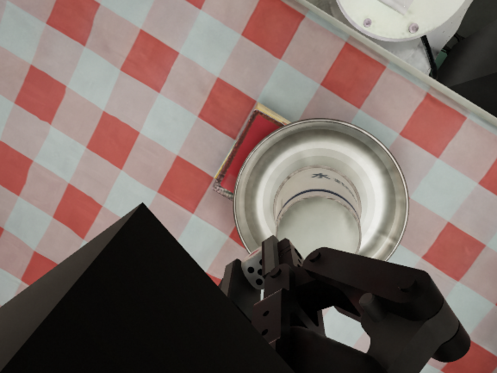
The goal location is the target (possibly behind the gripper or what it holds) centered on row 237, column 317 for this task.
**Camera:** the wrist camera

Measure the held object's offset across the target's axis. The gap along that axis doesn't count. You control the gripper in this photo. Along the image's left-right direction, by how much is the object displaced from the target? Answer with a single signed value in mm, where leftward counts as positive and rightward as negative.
+27.0 mm
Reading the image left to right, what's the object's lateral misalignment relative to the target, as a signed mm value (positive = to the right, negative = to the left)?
-27.0 mm
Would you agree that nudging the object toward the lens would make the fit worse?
No
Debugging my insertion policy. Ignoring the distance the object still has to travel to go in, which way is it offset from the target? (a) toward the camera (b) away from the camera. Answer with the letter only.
b
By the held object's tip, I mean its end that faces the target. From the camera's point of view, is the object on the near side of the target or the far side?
The far side.
